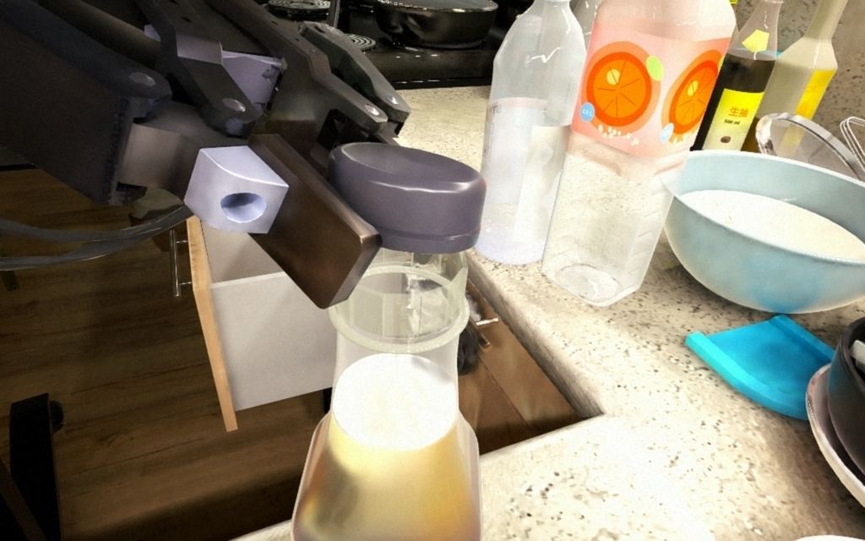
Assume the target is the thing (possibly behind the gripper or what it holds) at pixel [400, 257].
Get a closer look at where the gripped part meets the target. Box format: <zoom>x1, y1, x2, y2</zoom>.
<zoom>260, 130, 490, 360</zoom>
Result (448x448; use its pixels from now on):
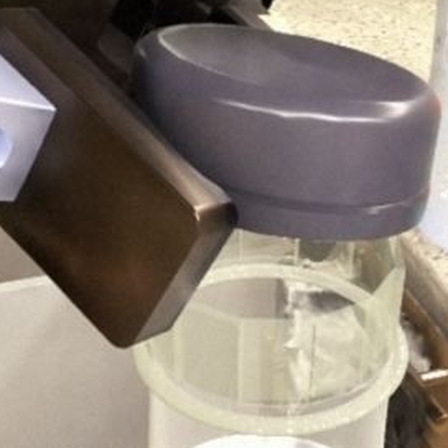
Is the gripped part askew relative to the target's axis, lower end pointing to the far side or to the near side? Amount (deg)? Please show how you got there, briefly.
Lower end at (272, 180)
10 mm back along its center line: (285, 106)
If it were straight, that would be at (275, 109)
The difference has a component of 6.0 px to the far side
At about 3.42 px/mm, that's 6.0 / 3.42 = 1.8 mm
Its top leans asin(1.8 / 10) = 10° that way, so its lower end points to the near side
Answer: 10° to the near side
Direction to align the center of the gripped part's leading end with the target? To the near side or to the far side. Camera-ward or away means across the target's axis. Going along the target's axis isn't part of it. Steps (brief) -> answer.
Lower end at (272, 180), target at (273, 248)
Gap along the axis ≈ 8.1 mm
Pushed straight on, it lands at (270, 232)
Its miss has a component of 15.5 px to the far side
Scale that way ≈ 4.02 px/mm
Offset = 15.5 / 4.02 = 3.9 mm
Answer: near side
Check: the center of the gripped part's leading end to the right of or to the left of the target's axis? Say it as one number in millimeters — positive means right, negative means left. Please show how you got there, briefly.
Lower end at (272, 180), target at (273, 248)
Gap along the axis ≈ 8.1 mm
Pushed straight on, it lands at (270, 232)
Its miss has a component of 3.5 px left
Scale that way ≈ 7.51 px/mm
Offset = 3.5 / 7.51 = 0.5 mm
Answer: -0.5
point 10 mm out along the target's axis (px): (275, 181)
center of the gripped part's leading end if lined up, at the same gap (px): (275, 194)
